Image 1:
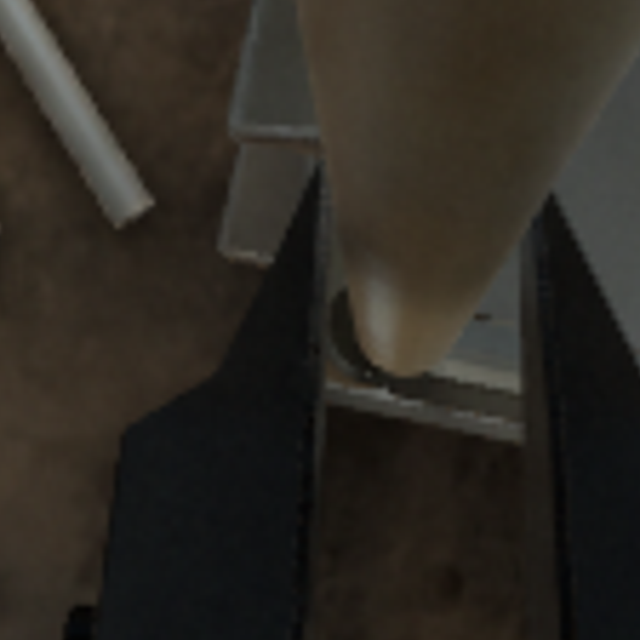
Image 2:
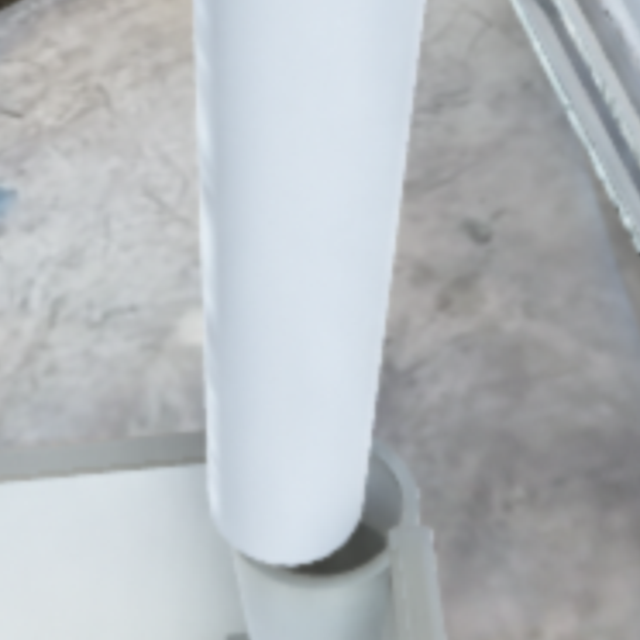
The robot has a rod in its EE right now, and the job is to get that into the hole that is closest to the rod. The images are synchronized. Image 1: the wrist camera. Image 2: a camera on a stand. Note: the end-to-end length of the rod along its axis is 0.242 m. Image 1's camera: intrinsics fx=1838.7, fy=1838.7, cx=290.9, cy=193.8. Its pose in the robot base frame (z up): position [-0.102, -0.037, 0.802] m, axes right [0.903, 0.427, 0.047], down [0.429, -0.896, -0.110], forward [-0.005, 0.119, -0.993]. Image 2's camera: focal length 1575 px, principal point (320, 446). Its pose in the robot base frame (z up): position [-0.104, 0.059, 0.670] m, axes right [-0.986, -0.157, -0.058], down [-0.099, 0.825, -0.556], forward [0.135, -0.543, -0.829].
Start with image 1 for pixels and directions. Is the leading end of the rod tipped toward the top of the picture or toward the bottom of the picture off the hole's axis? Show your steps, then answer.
Leading end at (406, 324)
50 mm back along its center line: (412, 291)
If it were straight, that would be at (454, 306)
The difference has a component of 15.3 px toward the top of the picture
At about 8.9 px/mm, that's 15.3 / 8.9 = 1.7 mm
Its rear end leans asin(1.7 / 50) = 2° that way, so its leading end points toward the bottom of the picture
=> down
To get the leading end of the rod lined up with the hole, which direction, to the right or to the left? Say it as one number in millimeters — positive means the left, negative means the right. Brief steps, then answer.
Leading end at (406, 324), hole at (381, 321)
Gap along the axis ≈ 2.0 mm
Pushed straight in, it lands at (404, 324)
Its miss has a component of 23.2 px to the right
Scale that way ≈ 7.1 px/mm
Offset = 23.2 / 7.1 = 3.3 mm
=> 3.3
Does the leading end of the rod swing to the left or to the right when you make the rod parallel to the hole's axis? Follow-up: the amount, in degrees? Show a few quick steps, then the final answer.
Leading end at (406, 324)
50 mm back along its center line: (412, 291)
If it were straight, that would be at (454, 306)
The difference has a component of 41.6 px to the left
At about 8.85 px/mm, that's 41.6 / 8.85 = 4.7 mm
Its rear end leans asin(4.7 / 50) = 5° that way, so its leading end points to the right
=> left, 5°
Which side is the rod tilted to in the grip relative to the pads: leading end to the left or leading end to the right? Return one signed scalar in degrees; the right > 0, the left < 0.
0
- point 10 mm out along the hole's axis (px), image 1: (388, 318)
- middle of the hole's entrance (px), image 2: (322, 504)
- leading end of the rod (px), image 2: (286, 499)
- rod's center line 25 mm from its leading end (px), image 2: (293, 334)
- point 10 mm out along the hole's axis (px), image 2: (315, 445)
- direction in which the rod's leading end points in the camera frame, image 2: [-0.04, 0.55, 0.83]
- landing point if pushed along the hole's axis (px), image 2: (287, 510)
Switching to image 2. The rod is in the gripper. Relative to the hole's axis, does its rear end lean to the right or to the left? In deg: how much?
right, 6°
